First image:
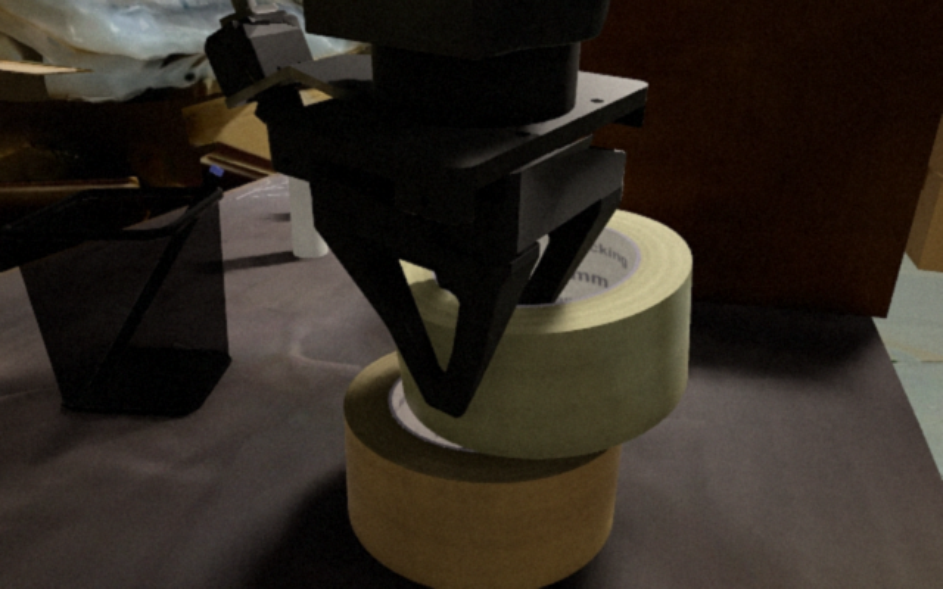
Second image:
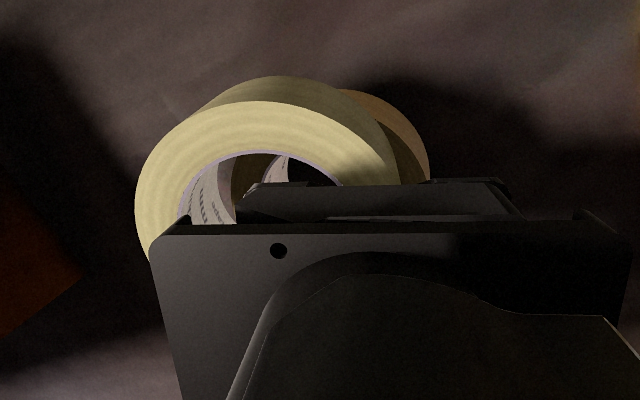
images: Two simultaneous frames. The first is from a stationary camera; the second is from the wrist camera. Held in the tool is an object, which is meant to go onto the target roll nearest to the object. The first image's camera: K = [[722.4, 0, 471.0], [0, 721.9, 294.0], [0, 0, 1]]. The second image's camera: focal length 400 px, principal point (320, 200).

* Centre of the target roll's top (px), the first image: (484, 397)
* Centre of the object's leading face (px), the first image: (541, 366)
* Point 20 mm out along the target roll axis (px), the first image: (486, 352)
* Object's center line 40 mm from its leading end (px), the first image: (535, 277)
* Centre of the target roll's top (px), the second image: (325, 207)
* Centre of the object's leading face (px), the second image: (287, 187)
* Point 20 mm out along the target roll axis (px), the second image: (316, 224)
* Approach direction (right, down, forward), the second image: [0.23, -0.40, 0.89]
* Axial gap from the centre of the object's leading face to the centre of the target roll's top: 12.8 mm
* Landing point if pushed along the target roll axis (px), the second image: (294, 179)
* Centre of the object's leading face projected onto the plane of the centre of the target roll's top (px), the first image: (539, 394)

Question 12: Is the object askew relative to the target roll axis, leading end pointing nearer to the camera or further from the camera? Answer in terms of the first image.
Further

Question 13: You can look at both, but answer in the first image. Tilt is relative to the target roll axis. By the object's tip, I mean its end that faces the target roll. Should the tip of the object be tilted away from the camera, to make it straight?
No

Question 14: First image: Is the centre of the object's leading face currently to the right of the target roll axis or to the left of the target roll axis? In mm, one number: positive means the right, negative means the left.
+22.4

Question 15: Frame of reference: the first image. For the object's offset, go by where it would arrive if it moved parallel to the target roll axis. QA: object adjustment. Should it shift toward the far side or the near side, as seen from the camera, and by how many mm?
Near side, 5.0 mm

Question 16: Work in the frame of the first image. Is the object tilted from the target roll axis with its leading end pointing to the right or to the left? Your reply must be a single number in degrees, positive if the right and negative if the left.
+7

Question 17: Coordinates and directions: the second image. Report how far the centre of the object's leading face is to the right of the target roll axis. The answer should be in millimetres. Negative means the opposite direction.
-17.0

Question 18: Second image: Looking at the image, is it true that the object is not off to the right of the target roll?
Yes
